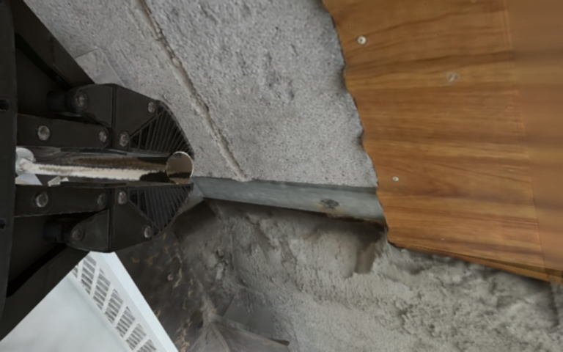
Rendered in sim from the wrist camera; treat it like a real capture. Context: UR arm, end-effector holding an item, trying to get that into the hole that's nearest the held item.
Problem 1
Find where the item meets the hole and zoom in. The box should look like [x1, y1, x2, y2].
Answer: [0, 100, 100, 200]
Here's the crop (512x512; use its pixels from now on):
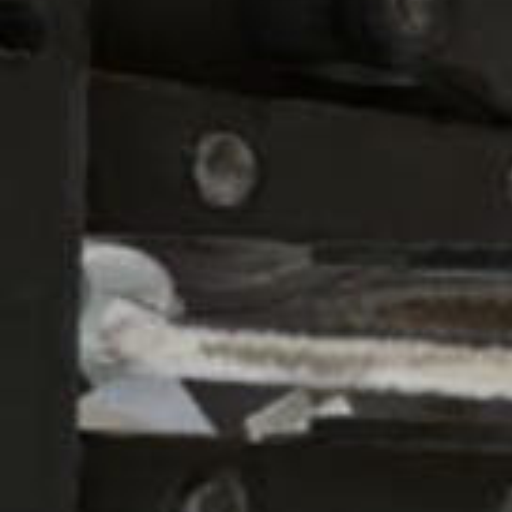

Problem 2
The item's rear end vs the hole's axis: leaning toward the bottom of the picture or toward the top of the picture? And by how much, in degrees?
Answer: Up, 3.1 deg

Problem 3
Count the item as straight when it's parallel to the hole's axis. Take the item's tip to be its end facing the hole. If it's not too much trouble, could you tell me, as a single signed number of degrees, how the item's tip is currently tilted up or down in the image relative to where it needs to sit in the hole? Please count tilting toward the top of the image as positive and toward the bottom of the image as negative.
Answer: -3.1°
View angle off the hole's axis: 22.5 deg
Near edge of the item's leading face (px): (100, 321)
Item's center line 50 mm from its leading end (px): (252, 332)

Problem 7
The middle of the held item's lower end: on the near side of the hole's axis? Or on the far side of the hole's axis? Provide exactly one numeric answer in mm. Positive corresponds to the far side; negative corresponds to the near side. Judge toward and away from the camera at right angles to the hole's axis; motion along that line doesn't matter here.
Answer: 6.1
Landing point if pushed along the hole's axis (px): (145, 329)
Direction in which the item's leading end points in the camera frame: [-0.76, -0.03, 0.65]
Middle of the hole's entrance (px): (111, 303)
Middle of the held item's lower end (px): (153, 330)

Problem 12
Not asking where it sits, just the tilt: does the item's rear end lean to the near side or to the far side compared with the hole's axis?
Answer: Near side

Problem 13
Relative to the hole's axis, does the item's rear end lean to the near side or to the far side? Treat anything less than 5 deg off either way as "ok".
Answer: Near side
